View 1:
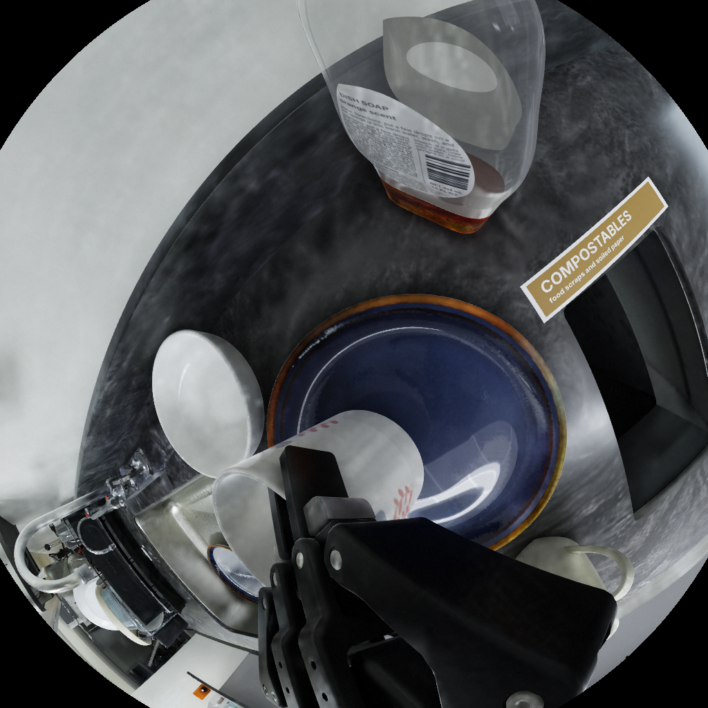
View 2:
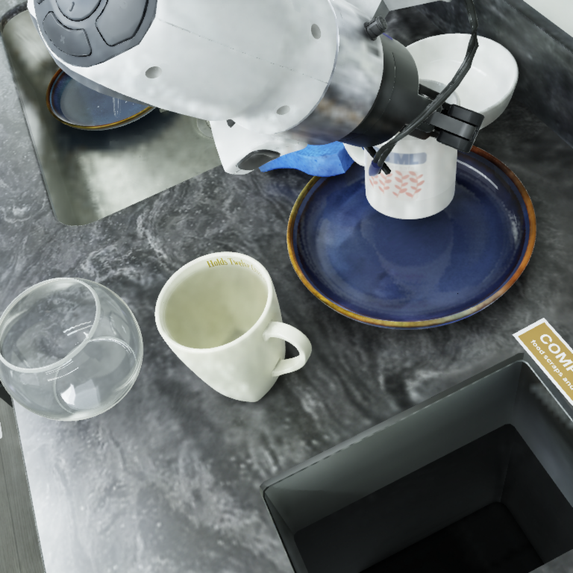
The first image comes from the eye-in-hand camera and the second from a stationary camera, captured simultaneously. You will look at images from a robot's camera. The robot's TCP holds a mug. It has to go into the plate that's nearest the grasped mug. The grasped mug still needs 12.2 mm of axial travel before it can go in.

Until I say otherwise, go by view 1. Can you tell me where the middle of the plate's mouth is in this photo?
[408, 462]
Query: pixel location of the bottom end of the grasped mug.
[366, 465]
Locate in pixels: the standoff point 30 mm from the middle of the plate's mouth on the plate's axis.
[400, 485]
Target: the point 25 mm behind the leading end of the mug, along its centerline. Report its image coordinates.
[348, 482]
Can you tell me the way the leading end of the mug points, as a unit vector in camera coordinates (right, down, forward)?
[0.48, -0.09, 0.87]
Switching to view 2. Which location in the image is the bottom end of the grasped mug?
[409, 192]
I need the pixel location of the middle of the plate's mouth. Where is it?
[407, 222]
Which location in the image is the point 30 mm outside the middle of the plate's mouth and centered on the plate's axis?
[405, 201]
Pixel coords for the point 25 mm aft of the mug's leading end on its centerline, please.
[409, 170]
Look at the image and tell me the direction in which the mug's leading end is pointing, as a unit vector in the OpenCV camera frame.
[0.12, 0.70, 0.70]
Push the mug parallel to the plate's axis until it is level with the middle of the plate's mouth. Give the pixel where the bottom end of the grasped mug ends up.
[410, 201]
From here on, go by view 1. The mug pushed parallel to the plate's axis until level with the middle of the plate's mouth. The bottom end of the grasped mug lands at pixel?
[371, 457]
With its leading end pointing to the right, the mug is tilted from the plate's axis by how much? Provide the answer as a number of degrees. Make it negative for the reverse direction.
10
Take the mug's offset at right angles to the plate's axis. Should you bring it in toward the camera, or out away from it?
In toward the camera
